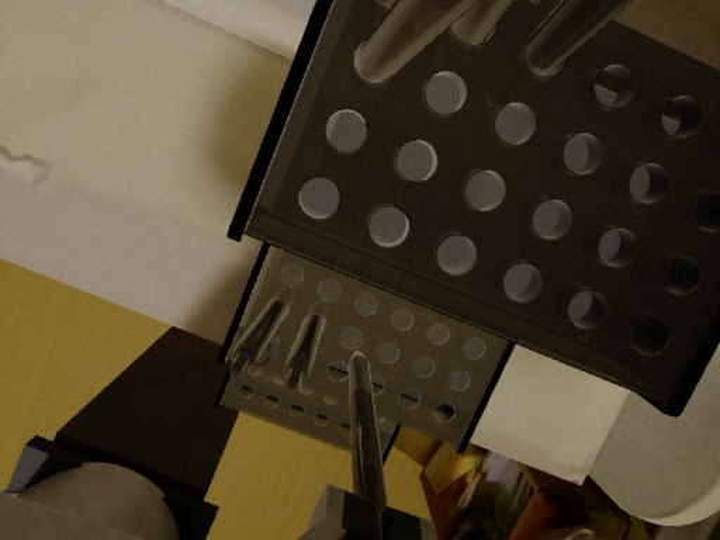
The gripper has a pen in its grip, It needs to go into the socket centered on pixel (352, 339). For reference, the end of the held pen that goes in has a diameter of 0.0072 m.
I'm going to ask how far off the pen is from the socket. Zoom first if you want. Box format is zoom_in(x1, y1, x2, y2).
zoom_in(280, 290, 430, 440)
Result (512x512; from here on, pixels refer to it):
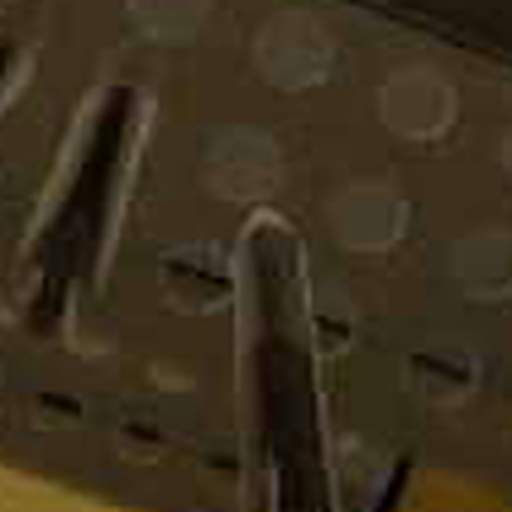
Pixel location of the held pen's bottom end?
[264, 218]
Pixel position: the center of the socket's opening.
[245, 167]
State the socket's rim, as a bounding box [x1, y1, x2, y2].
[209, 132, 281, 202]
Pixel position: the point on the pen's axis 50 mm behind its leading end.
[277, 361]
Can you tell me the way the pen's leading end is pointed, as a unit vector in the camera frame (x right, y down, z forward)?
[-0.04, -0.22, 0.97]
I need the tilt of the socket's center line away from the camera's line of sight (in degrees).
16°
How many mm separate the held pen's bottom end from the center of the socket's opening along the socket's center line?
Hard to tell at this size: probably 0 to 16 mm. A closer look would settle it.
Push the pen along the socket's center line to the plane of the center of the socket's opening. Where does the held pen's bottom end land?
[264, 216]
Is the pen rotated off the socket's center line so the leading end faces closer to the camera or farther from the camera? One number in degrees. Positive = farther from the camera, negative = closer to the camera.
-4
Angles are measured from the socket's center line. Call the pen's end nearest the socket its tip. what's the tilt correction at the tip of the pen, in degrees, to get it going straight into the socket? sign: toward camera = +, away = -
-4°
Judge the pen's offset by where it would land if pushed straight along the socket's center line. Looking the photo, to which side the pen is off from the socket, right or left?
Right
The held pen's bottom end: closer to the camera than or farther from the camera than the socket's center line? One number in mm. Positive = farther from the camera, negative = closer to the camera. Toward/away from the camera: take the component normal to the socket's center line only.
8.0
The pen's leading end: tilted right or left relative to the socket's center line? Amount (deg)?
right, 1°
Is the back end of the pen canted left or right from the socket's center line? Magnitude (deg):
left, 1°
